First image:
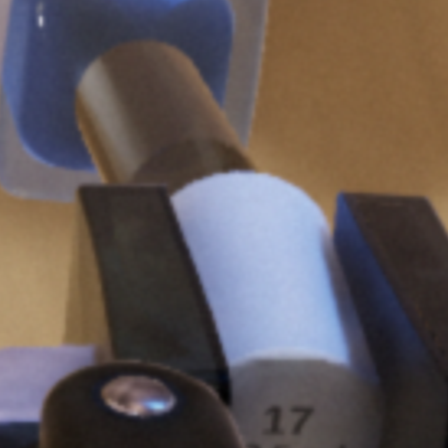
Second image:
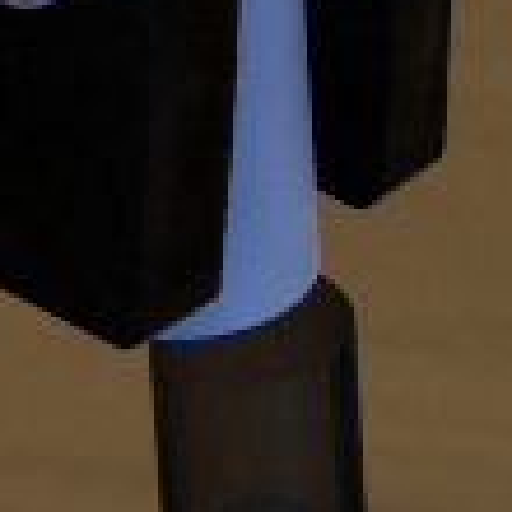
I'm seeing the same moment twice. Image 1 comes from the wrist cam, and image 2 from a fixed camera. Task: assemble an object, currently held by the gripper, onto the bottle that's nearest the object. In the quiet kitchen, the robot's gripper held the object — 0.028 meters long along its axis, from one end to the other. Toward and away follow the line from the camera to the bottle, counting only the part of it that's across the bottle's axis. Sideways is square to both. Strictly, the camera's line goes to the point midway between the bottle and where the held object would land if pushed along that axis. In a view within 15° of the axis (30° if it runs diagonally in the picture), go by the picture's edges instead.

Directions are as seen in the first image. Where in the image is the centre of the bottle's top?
(193, 205)
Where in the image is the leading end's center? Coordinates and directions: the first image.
(234, 256)
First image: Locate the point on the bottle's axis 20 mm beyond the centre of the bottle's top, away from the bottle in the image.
(249, 311)
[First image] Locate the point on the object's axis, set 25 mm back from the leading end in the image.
(279, 422)
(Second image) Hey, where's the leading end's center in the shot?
(182, 270)
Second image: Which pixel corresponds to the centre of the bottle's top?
(250, 322)
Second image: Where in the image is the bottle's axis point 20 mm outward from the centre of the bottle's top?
(233, 65)
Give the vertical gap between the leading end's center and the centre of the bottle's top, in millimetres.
4.6 mm
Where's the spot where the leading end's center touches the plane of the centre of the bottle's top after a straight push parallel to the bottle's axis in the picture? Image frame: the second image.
(187, 328)
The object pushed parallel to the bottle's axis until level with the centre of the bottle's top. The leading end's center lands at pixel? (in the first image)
(222, 233)
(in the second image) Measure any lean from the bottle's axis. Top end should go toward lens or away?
toward
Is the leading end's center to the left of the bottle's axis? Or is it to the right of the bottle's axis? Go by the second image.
left
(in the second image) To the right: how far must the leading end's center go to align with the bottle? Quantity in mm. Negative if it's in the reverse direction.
4.0
